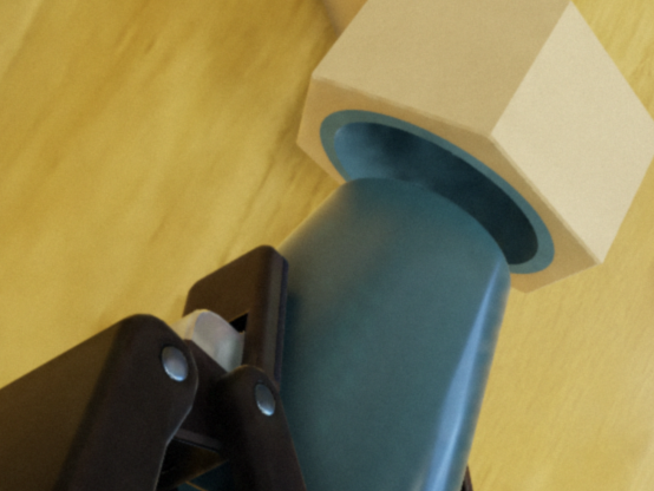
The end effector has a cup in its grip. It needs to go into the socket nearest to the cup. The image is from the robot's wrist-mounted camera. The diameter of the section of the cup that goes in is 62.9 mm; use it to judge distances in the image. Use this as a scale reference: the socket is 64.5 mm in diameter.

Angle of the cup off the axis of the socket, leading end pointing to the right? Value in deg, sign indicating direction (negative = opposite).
-1.2
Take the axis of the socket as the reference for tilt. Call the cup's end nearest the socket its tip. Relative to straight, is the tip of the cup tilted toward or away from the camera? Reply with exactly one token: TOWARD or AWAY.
AWAY
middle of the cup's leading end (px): x=417, y=248
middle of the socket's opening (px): x=432, y=198
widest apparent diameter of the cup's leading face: 203 px
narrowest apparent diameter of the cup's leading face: 110 px
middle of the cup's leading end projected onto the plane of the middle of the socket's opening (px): x=443, y=205
